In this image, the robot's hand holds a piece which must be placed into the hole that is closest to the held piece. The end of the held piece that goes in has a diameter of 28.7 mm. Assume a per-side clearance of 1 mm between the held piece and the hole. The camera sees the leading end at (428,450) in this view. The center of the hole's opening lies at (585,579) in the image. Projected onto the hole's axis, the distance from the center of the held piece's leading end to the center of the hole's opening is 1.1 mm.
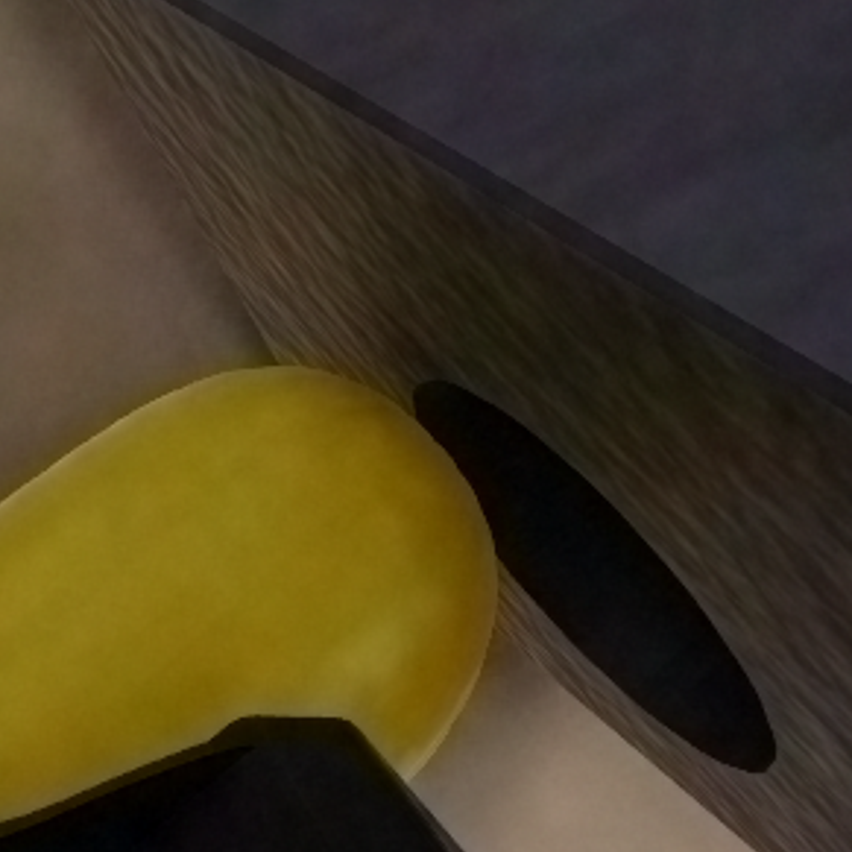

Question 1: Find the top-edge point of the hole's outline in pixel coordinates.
(415,386)
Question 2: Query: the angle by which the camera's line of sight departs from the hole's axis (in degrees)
77
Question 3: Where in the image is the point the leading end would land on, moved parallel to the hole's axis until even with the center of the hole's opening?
(442,438)
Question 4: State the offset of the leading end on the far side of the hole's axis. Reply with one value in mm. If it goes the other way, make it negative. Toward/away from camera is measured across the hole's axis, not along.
+3.7
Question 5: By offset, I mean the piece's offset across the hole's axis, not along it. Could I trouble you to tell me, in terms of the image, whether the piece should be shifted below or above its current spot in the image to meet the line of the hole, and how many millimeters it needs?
Below, 12.1 mm
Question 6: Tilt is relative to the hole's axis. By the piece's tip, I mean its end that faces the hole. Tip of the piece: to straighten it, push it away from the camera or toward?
Toward
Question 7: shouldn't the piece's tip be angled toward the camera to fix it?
yes
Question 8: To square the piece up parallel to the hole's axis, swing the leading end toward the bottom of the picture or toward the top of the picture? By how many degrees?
1 degree down
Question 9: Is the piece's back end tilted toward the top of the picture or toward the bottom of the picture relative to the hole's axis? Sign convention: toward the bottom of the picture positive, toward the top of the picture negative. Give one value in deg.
+1
